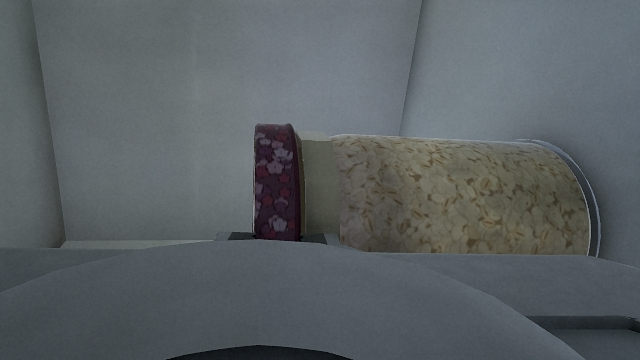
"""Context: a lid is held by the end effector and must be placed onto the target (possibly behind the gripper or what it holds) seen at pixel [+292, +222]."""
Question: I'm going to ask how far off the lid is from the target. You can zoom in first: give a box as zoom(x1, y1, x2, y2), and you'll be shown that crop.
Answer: zoom(150, 40, 460, 350)
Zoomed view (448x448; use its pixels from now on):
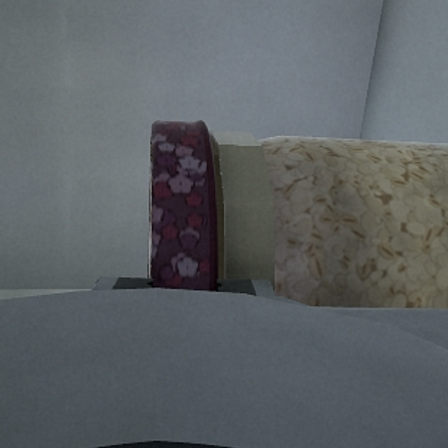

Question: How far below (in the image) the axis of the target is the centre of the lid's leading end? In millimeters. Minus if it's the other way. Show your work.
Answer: Leading end at (200, 265), target at (205, 263)
Gap along the axis ≈ 1.7 mm
Pushed straight on, it lands at (205, 265)
Its miss has a component of 1.4 px down in the image
Scale that way ≈ 2.79 px/mm
Offset = 1.4 / 2.79 = 0.5 mm
Answer: +0.5

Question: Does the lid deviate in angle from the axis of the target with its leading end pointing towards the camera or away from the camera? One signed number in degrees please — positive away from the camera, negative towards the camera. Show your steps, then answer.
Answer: If it were straight, the lid would be seen about 84° from end-on
It's seen about 84° from end-on
Its tail end leans 84 - 84 = 0°
Answer: 0
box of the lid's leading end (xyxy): [189, 120, 219, 418]
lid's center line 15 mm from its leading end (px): (158, 265)
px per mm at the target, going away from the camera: 0.3
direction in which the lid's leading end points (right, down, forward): [0.98, 0.02, 0.18]
